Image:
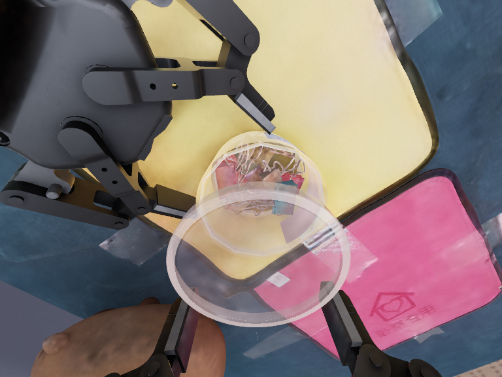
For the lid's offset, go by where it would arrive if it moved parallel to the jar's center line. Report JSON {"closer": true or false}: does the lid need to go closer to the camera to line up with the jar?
{"closer": true}
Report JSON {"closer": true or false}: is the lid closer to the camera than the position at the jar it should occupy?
{"closer": false}
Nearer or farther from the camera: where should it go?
nearer
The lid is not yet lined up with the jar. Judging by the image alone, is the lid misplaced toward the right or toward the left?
Toward the left
